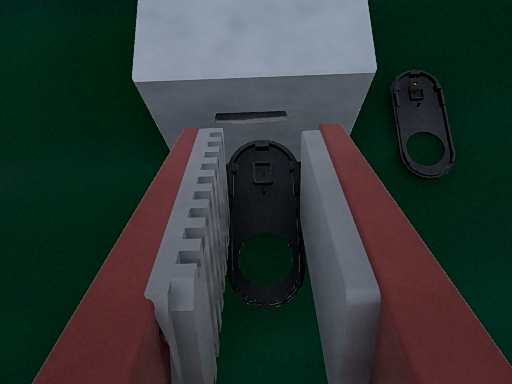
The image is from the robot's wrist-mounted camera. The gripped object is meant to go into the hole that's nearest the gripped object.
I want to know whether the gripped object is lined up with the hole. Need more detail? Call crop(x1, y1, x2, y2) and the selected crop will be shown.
crop(100, 40, 390, 330)
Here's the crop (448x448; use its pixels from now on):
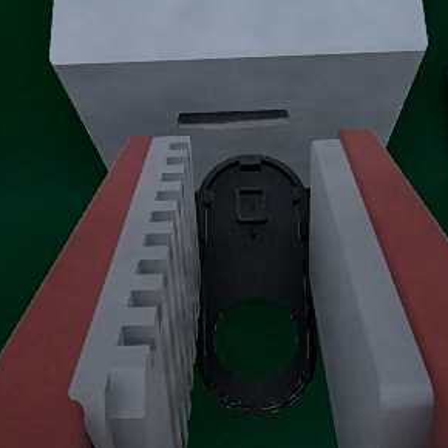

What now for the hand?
Shift the gripped object 2.1 mm to the left and 3.4 mm further from the camera. Then guide it straight in.

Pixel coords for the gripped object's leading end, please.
x=250, y=153

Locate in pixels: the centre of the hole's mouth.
x=233, y=120

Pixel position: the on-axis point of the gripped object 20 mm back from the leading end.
x=254, y=305

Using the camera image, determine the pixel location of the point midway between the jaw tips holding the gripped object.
x=252, y=212

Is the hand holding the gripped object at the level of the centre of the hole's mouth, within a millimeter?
No

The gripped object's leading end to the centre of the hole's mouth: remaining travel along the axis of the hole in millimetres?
6.8 mm

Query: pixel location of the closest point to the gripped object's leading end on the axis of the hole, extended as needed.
x=234, y=165

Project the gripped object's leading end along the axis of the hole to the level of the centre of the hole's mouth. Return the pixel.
x=248, y=107
